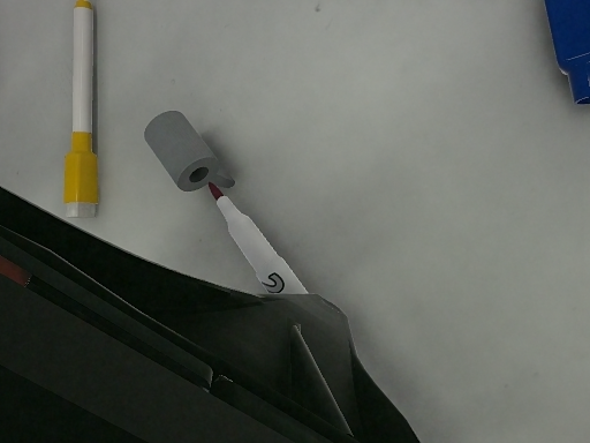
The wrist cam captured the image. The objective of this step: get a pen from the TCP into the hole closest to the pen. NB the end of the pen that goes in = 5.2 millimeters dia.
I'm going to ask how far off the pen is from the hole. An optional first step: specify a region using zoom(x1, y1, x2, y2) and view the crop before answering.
zoom(160, 120, 300, 260)
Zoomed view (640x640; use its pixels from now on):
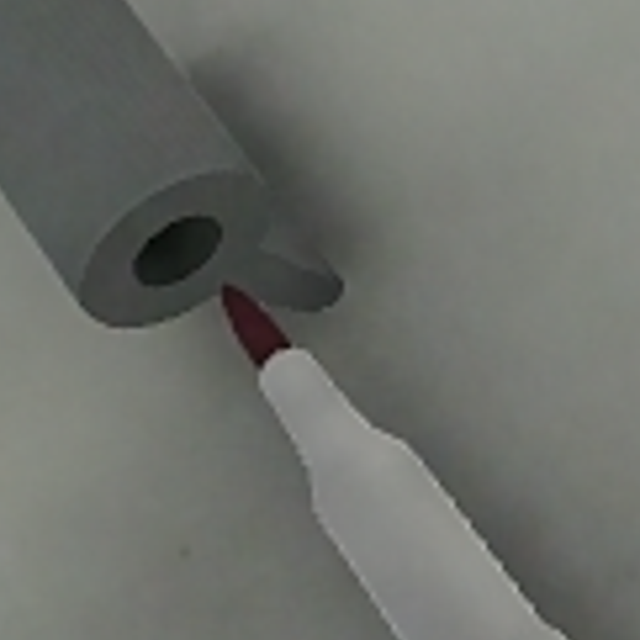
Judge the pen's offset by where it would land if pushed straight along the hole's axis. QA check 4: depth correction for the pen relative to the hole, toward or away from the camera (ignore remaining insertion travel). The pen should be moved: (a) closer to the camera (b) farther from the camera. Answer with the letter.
b
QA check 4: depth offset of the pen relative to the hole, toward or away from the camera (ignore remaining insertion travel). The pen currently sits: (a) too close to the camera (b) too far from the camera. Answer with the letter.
a
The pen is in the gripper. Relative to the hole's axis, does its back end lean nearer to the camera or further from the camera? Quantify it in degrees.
0°
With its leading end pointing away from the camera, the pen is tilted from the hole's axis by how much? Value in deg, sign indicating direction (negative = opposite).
0
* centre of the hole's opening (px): [177, 251]
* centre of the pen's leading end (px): [222, 283]
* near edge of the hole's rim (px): [161, 229]
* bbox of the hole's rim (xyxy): [133, 215, 221, 287]
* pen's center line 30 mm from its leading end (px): [425, 567]
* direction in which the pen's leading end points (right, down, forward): [-0.56, -0.73, 0.39]
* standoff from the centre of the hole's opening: 8.1 mm
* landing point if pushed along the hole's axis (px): [171, 213]
